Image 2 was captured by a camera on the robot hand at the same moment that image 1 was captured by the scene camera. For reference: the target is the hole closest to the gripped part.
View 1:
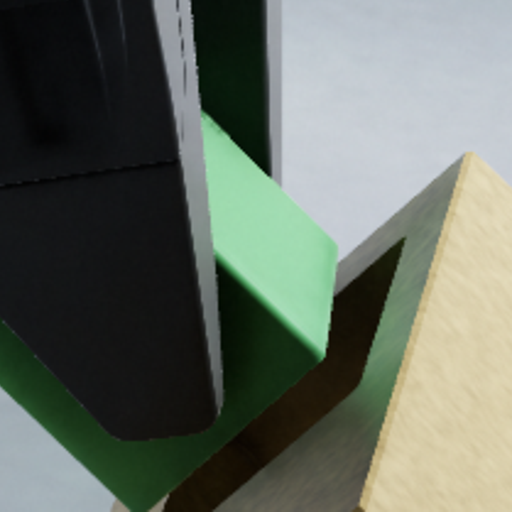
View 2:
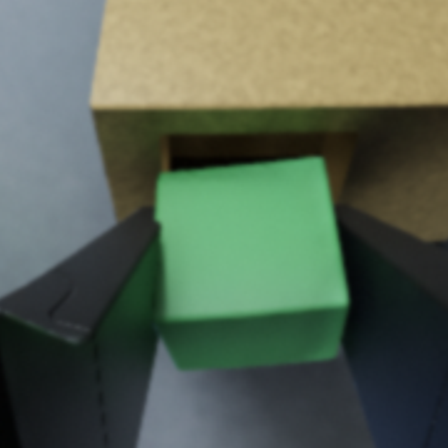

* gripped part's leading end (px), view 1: (251, 390)
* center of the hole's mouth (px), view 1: (275, 400)
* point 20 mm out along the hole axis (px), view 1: (131, 263)
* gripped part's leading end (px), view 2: (245, 198)
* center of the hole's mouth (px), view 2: (255, 184)
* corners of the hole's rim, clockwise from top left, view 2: (158, 134), (360, 131), (330, 222), (167, 225)
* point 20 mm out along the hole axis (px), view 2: (261, 280)
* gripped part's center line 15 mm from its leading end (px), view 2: (250, 269)
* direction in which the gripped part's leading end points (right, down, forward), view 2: [-0.01, -0.71, 0.70]
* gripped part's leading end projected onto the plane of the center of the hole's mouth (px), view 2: (244, 189)
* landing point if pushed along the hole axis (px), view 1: (264, 403)
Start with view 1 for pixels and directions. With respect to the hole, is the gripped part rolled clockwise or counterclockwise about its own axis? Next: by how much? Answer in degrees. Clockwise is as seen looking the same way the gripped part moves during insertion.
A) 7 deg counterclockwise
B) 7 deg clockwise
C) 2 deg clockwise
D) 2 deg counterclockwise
A
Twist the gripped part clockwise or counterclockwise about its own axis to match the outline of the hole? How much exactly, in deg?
7 deg clockwise
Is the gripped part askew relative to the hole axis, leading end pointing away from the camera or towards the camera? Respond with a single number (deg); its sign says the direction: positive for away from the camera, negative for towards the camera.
1
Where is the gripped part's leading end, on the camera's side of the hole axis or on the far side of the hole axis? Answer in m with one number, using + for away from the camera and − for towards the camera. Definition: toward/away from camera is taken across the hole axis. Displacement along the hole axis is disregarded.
0.0025
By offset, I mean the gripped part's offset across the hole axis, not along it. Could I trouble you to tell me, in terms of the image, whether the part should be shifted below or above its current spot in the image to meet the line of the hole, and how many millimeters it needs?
Above, 1.0 mm
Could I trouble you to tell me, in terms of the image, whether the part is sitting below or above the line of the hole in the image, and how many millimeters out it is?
Below, 1.0 mm
